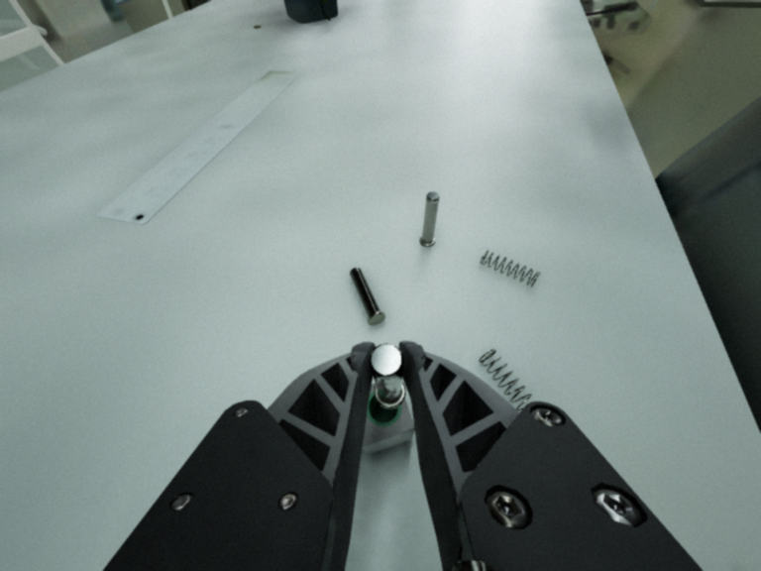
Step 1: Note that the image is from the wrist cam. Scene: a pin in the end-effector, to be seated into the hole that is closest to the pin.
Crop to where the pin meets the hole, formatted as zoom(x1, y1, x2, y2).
zoom(310, 330, 430, 450)
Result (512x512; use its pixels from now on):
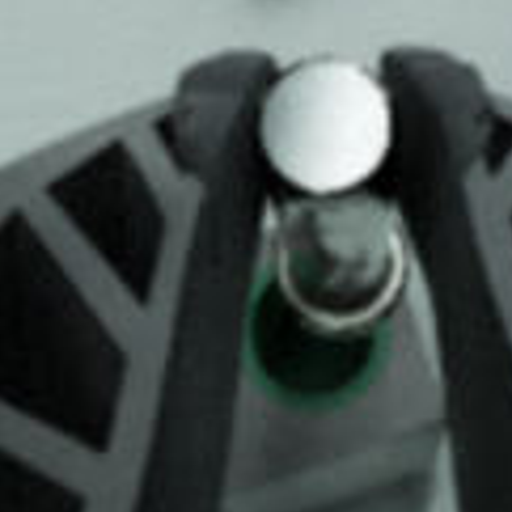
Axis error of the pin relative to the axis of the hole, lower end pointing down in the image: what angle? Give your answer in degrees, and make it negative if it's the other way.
-5
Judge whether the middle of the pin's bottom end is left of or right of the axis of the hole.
Right
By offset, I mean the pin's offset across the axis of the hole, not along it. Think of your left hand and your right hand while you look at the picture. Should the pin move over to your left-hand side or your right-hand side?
It should move over to the left-hand side.
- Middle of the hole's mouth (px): (312, 327)
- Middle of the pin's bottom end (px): (340, 264)
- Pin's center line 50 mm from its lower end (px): (328, 152)
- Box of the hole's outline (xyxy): [250, 263, 375, 395]
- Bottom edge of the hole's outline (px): (313, 396)
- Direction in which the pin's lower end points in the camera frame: [0.05, 0.50, 0.86]
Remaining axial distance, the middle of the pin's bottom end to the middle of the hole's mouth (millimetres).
Unclear from nearly end-on: probably 27 to 47 mm. A side view would help.
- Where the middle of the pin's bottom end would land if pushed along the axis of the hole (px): (343, 328)
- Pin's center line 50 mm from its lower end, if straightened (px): (333, 101)
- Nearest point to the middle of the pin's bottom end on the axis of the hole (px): (304, 263)
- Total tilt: 5 degrees
